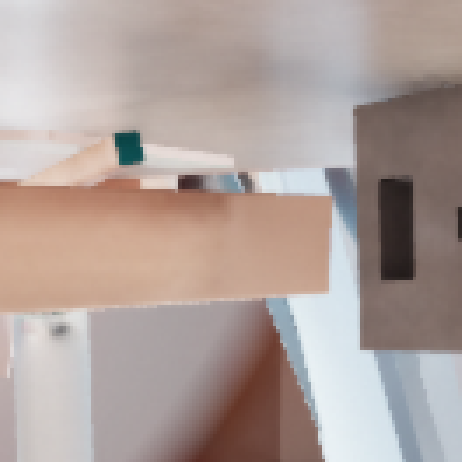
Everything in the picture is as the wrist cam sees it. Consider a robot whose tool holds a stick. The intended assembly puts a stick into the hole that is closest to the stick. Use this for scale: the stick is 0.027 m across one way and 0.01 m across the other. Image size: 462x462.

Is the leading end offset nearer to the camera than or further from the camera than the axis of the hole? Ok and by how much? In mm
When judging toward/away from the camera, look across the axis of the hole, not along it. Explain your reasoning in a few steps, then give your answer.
Leading end at (317, 243), hole at (396, 228)
Gap along the axis ≈ 32.5 mm
Pushed straight in, it lands at (397, 244)
Its miss has a component of 1.4 px nearer to the camera
Scale that way ≈ 2.53 px/mm
Offset = 1.4 / 2.53 = 0.6 mm
So: Nearer, 0.6 mm
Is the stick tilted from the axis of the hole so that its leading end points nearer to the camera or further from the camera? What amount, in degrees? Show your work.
If it were straight, the stick would be seen about 46° from end-on
It's seen about 42° from end-on
Its tail end leans 46 - 42 = 4° nearer to the camera, so its leading end points further from the camera
So: Further, 4 degrees
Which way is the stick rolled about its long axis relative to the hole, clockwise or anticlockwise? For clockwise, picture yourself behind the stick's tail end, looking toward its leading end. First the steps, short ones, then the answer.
Across its leading end, its midline runs from (315, 292) to (319, 194)
Matched to the hole, that would run from (319, 292) to (315, 194)
So it's rolled about 7° clockwise
So: Clockwise
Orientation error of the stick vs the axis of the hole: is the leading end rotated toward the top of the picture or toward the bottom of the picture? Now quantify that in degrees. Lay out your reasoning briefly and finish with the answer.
Leading end at (317, 243)
50 mm back along its center line: (179, 245)
If it were straight, that would be at (169, 242)
The difference has a component of 3.4 px toward the bottom of the picture
At about 4.12 px/mm, that's 3.4 / 4.12 = 0.8 mm
Its tail end leans asin(0.8 / 50) = 1° that way, so its leading end points toward the top of the picture
So: Up, 1 degree
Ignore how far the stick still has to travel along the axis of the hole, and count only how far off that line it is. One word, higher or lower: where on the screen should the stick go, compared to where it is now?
higher
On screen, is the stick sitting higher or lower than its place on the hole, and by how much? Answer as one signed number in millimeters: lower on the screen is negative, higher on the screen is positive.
-4.6 mm
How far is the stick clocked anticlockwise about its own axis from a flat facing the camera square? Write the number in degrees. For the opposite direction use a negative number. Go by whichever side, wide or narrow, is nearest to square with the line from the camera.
-4
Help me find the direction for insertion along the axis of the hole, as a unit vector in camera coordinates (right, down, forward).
[0.77, -0.04, 0.64]
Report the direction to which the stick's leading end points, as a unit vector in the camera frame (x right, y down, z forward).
[0.71, -0.07, 0.70]
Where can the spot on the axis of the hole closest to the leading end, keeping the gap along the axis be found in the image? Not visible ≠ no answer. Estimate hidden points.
(316, 226)
